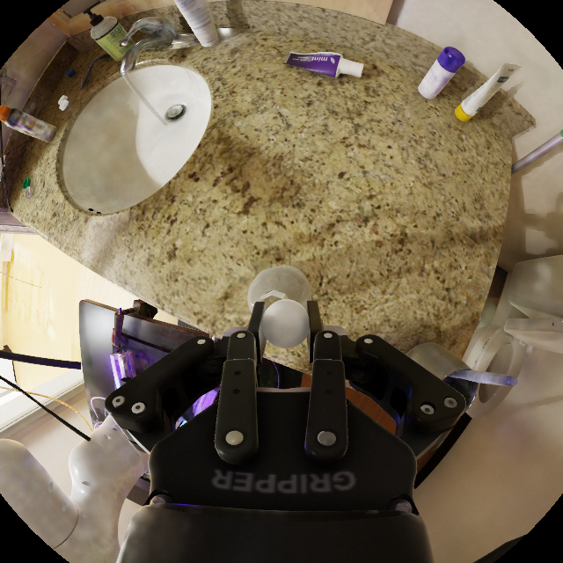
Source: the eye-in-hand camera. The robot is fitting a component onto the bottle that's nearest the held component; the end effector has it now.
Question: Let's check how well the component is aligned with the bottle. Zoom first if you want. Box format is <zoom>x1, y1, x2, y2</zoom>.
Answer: <zoom>240, 270, 350, 380</zoom>
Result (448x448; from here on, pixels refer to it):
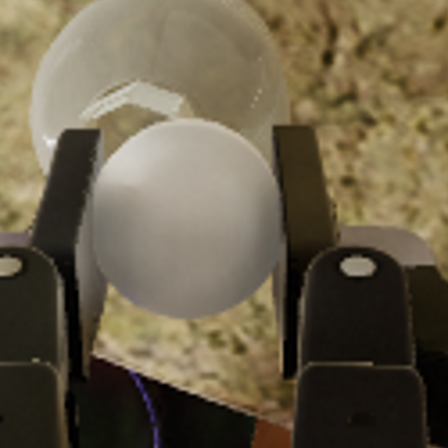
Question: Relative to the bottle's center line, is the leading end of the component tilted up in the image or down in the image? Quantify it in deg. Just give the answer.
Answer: Down, 7°
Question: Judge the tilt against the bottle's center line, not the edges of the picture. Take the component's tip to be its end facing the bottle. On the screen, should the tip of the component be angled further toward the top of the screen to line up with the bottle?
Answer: Yes
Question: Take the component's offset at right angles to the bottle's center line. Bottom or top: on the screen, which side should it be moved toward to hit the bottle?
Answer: top
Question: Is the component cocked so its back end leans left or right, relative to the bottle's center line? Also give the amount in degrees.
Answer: Right, 2°
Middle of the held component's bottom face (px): (188, 208)
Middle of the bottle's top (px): (132, 161)
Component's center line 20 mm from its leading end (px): (185, 225)
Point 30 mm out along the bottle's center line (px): (109, 203)
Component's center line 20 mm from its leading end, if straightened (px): (181, 243)
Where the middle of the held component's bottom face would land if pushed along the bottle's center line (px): (192, 193)
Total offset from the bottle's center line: 11.4 mm
